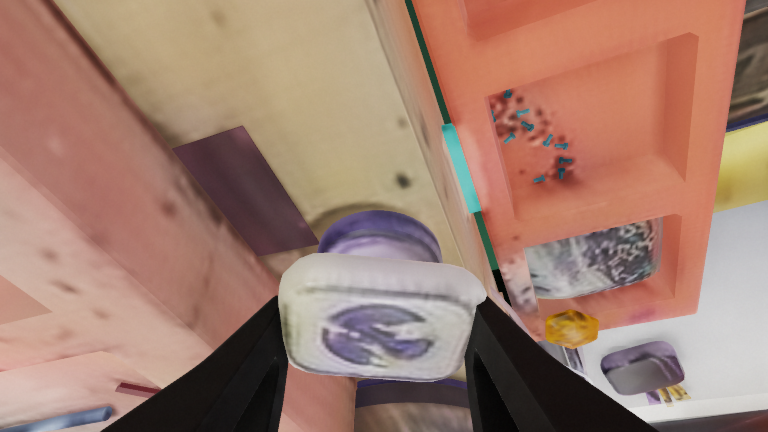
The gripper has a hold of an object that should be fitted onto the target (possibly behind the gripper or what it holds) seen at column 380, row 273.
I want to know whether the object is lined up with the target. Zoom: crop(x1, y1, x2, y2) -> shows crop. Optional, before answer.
crop(260, 130, 510, 380)
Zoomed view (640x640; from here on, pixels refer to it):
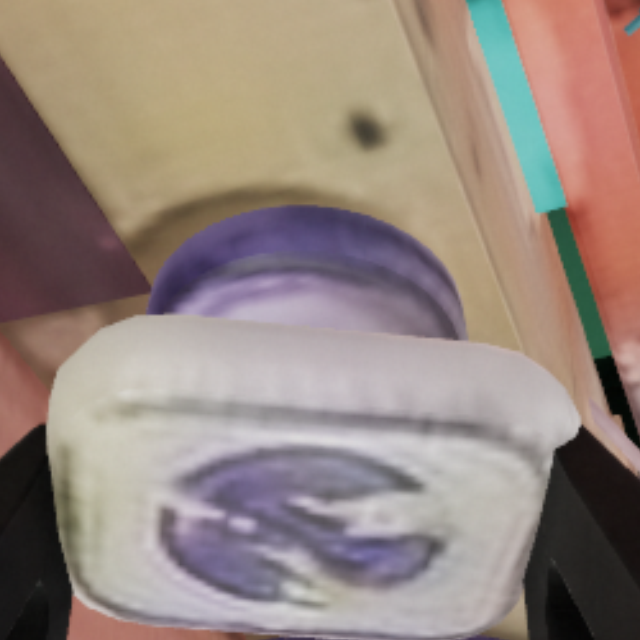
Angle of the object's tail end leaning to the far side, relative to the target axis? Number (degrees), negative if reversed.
-1
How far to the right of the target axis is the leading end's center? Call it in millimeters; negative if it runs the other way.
-0.1
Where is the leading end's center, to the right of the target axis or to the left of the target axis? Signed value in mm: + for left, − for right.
0.1
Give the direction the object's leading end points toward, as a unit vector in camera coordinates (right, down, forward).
[0.01, -0.67, 0.74]
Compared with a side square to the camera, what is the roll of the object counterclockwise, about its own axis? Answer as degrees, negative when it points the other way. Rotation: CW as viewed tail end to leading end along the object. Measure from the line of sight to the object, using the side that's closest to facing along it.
-6
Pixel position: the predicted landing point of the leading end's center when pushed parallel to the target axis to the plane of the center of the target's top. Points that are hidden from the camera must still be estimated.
[306, 344]
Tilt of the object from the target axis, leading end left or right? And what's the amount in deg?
0 degrees
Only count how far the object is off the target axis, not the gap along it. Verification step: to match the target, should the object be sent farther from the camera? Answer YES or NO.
YES
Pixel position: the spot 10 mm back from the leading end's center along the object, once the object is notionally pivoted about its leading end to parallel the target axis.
[304, 536]
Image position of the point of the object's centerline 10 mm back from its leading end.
[303, 535]
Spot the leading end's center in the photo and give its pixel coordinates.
[305, 446]
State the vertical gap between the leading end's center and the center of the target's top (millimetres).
13.1 mm
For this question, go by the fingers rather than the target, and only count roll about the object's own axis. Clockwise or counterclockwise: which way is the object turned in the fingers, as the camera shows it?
clockwise
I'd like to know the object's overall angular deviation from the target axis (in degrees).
1 degree
